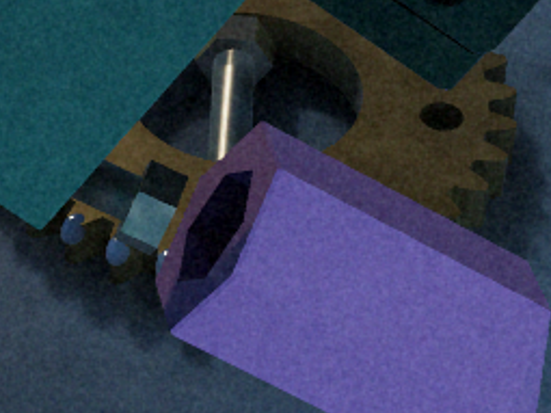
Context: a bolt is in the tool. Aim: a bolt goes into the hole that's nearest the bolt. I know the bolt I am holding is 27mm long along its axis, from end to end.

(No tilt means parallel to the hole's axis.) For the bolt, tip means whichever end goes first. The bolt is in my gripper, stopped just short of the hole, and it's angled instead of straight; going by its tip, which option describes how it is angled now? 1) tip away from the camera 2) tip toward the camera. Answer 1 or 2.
2

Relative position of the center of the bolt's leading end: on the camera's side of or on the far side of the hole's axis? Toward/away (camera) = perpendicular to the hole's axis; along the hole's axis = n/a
Far side

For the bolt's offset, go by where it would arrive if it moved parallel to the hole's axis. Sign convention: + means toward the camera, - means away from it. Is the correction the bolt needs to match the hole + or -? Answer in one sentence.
The correction is +.

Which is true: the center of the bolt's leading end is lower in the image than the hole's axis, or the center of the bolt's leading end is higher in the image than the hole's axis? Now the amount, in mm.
Lower, 2 mm

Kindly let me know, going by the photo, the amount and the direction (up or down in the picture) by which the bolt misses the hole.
Down, 2 mm
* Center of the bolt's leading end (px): (169, 216)
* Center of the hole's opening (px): (215, 225)
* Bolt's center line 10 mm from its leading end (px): (95, 182)
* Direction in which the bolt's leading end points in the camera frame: [0.90, 0.42, 0.13]
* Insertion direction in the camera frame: [0.82, 0.44, 0.37]
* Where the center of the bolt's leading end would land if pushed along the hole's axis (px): (203, 233)
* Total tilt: 15°
